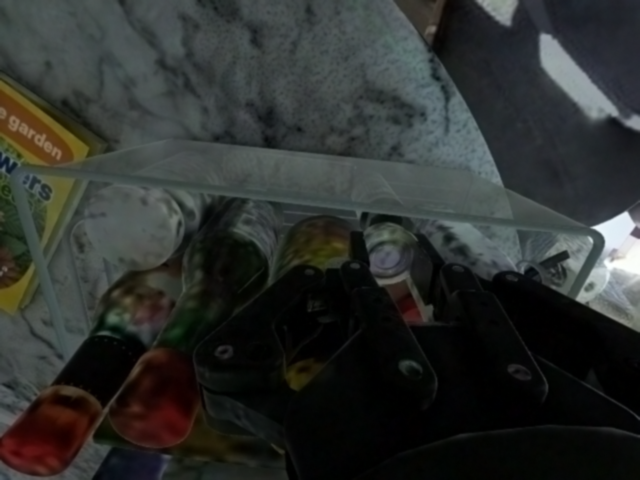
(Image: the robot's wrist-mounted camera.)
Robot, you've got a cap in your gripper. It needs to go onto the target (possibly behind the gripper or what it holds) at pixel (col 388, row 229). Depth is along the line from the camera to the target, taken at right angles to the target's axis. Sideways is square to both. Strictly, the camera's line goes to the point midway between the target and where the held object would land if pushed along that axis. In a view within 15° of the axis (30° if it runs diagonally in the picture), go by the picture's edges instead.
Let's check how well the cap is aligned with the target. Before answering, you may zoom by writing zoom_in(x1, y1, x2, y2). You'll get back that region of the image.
zoom_in(330, 180, 440, 290)
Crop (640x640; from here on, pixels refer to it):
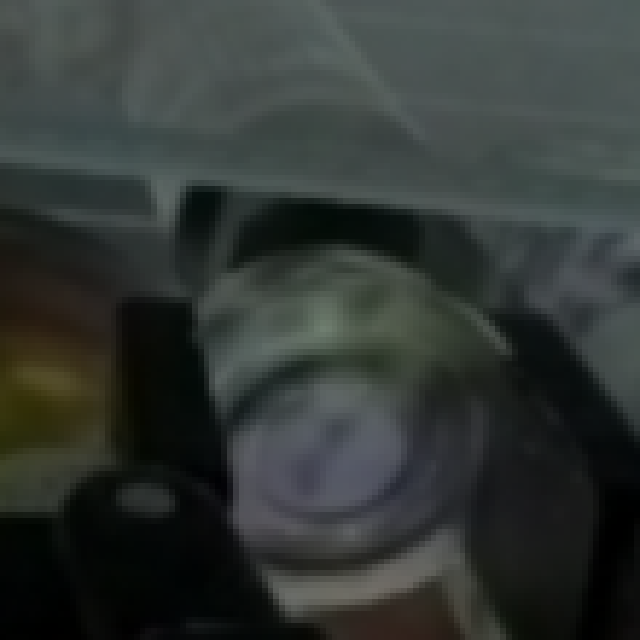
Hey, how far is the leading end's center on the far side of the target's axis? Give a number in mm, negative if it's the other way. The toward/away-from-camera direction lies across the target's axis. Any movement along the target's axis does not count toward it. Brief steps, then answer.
Leading end at [310, 376], target at [339, 285]
Gap along the axis ≈ 6.6 mm
Pushed straight on, it lands at [297, 346]
Its miss has a component of 38.9 px farther from the camera
Scale that way ≈ 9.25 px/mm
Offset = 38.9 / 9.25 = 4.2 mm
Final answer: 4.2
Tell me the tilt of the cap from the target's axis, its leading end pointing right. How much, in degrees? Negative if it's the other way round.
5
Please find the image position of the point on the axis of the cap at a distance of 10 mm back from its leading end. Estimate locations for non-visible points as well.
[327, 437]
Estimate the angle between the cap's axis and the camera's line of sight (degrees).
35
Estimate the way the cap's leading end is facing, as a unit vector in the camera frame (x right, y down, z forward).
[0.02, -0.54, 0.84]
